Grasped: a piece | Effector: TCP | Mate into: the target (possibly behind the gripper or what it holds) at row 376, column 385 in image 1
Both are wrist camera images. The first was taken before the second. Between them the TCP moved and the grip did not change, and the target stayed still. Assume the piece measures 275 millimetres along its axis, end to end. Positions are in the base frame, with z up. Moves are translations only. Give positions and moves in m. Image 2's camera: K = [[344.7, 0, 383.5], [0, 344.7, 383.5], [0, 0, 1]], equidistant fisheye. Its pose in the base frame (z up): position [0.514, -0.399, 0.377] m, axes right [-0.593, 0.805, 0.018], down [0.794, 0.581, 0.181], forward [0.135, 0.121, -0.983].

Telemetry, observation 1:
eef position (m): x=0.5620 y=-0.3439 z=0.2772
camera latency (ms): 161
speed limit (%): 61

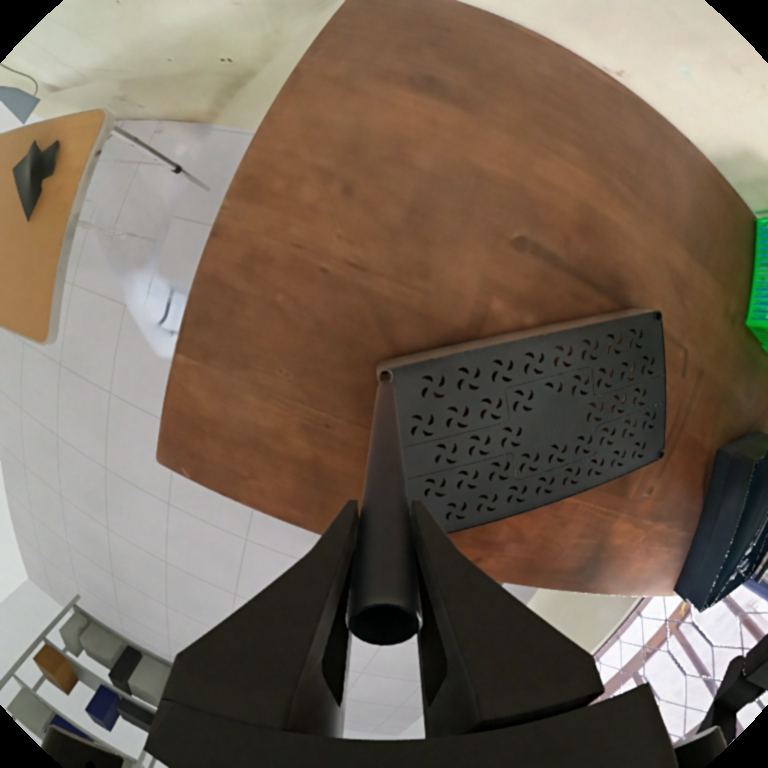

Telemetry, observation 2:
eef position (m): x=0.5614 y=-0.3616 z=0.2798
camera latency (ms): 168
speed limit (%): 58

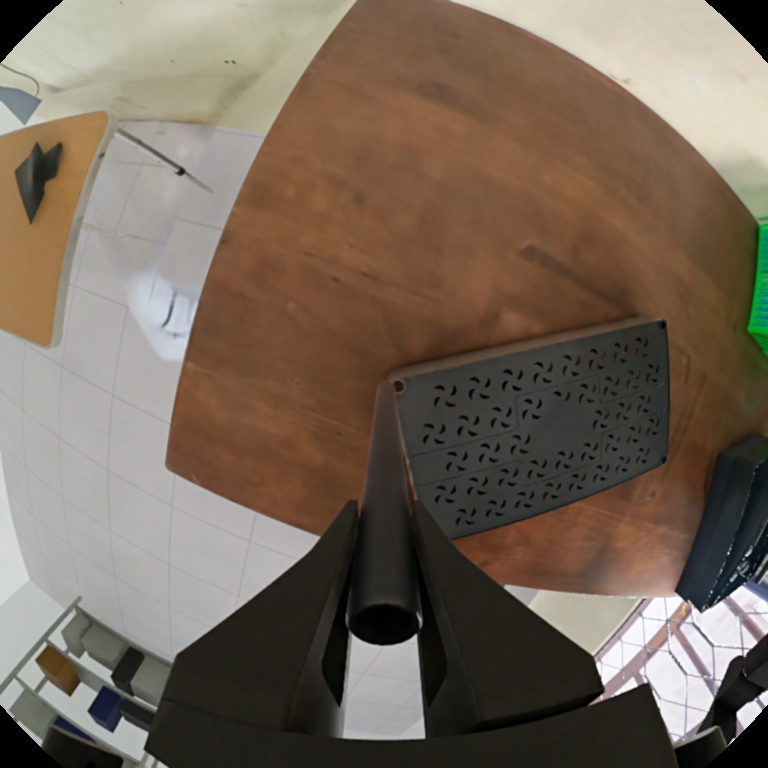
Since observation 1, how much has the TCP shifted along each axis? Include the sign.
x=-0.0006 y=-0.0177 z=0.0026
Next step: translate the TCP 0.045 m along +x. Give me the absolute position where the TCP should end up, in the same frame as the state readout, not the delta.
x=0.6064 y=-0.3616 z=0.2798
